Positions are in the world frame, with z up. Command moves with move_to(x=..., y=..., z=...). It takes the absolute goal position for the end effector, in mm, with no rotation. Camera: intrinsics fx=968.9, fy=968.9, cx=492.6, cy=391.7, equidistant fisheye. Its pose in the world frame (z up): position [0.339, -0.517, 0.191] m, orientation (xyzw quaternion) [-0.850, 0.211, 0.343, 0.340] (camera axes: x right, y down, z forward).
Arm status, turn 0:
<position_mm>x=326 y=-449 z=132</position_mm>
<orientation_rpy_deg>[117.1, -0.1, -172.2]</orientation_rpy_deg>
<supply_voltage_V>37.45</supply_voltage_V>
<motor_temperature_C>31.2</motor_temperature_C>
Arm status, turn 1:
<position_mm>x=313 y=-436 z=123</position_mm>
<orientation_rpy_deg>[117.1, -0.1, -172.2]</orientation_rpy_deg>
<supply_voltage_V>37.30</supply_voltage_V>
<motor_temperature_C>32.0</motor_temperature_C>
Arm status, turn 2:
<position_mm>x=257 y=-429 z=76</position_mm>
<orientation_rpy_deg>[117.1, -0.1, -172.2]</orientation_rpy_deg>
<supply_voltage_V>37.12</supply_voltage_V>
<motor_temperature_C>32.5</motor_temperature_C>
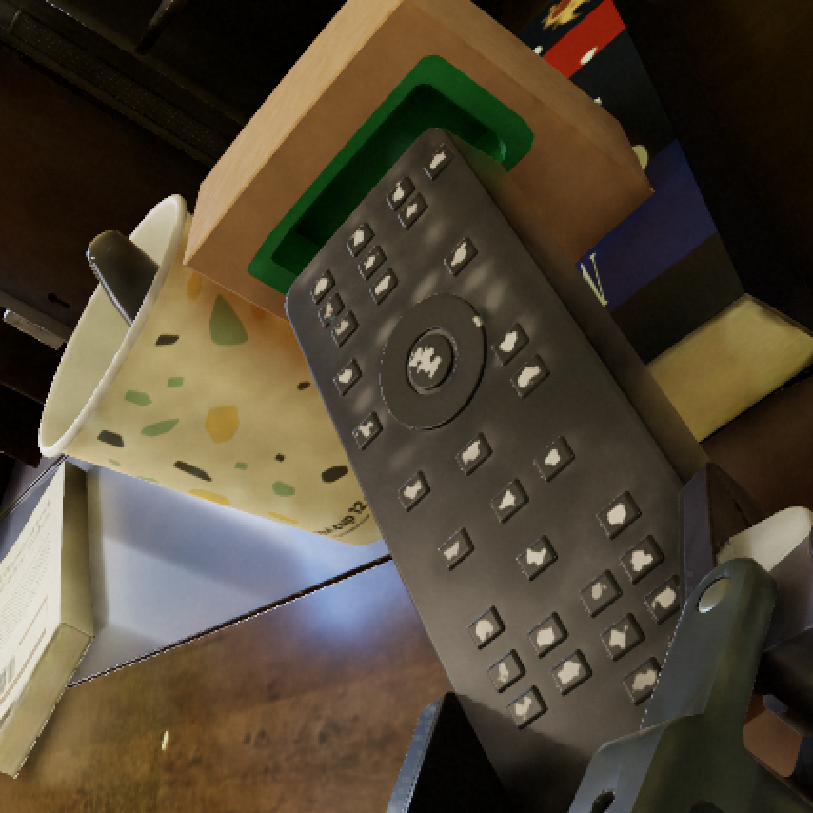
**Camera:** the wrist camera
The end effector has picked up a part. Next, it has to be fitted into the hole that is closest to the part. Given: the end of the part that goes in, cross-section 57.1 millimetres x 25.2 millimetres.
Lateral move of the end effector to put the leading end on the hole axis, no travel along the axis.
move_to(x=257, y=-429, z=76)
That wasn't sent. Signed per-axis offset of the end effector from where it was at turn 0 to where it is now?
x=-69 y=20 z=-56
